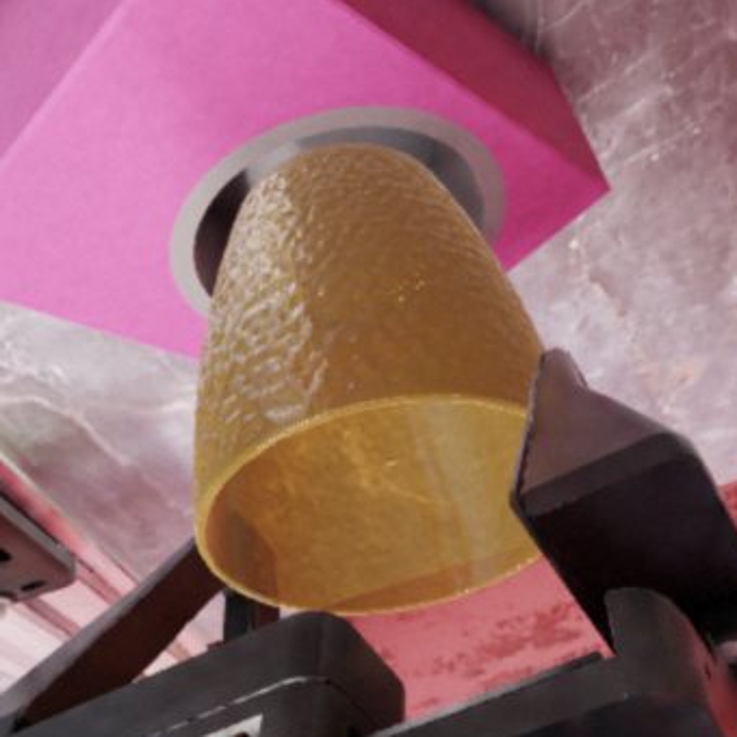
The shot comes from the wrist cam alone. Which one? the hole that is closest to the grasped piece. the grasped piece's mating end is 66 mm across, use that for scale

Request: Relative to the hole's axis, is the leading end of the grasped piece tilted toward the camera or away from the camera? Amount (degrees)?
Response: Away, 7.4 deg
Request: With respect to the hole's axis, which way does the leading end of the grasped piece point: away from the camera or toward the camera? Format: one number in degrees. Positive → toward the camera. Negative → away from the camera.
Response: -7.4
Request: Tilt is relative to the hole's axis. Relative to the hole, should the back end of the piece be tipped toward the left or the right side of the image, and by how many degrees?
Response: Toward the right side, 4.6 degrees
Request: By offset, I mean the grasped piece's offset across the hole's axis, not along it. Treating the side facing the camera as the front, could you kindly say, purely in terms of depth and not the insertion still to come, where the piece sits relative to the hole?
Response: In front of it
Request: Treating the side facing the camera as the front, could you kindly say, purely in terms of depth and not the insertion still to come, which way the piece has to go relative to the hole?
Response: Toward the back
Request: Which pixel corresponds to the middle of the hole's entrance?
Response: x=343, y=241
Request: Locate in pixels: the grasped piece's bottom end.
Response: x=344, y=229
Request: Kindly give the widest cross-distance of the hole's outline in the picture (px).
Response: 298 px
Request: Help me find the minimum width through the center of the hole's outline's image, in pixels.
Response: 195 px
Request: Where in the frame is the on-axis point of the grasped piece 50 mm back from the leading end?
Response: x=374, y=397
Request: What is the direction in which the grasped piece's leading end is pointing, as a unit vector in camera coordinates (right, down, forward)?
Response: [-0.16, -0.78, 0.60]
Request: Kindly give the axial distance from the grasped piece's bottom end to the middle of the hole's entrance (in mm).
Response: 3.6 mm
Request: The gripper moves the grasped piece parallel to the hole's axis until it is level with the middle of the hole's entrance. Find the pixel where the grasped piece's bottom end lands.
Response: x=340, y=218
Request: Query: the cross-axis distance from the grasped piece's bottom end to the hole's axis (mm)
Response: 8.1 mm
